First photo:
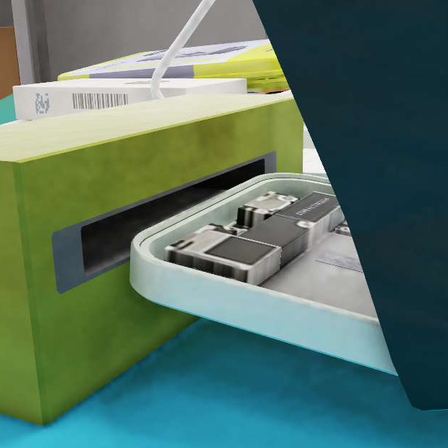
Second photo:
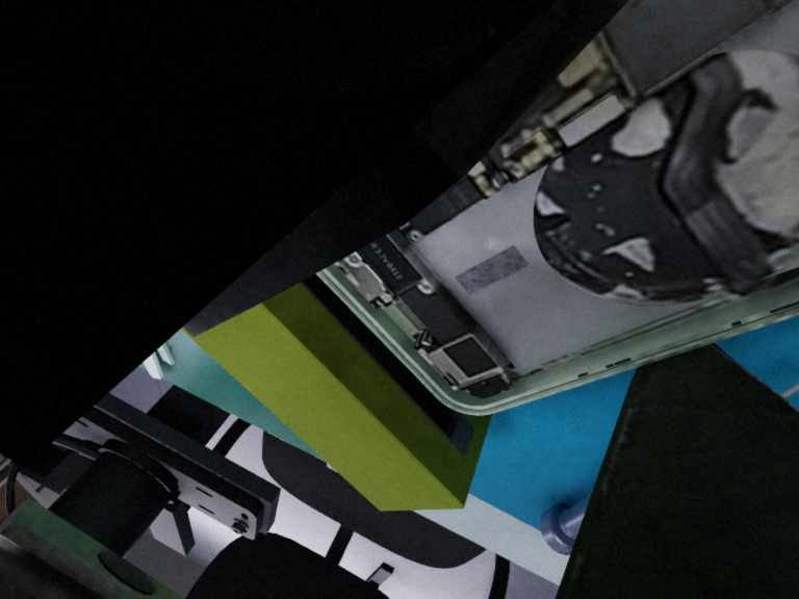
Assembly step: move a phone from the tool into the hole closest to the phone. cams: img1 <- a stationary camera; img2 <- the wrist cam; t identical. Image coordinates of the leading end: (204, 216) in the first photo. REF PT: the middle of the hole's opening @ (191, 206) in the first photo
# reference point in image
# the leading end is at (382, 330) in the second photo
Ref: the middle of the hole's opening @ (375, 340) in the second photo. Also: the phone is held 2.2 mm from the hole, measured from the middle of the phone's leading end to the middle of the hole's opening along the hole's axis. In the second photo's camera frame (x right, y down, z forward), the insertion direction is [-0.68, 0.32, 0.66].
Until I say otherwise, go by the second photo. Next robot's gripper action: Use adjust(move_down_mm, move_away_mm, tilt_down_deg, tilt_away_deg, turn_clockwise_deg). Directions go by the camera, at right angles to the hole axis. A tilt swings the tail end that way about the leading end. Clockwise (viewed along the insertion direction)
adjust(1.9, -1.4, 4, -6, 1)
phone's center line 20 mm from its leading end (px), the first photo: (293, 237)
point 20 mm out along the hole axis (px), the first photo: (281, 214)
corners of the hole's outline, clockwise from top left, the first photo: (80, 227), (264, 157), (264, 192), (84, 277)
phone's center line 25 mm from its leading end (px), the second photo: (455, 291)
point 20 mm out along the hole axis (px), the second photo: (430, 318)
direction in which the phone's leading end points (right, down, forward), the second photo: [-0.72, 0.40, 0.57]
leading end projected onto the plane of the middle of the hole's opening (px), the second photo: (376, 332)
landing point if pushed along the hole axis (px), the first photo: (194, 215)

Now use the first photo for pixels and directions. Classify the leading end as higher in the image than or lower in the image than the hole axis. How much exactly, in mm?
2 mm lower

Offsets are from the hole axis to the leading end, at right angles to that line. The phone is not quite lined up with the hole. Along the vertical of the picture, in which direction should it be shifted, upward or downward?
Upward
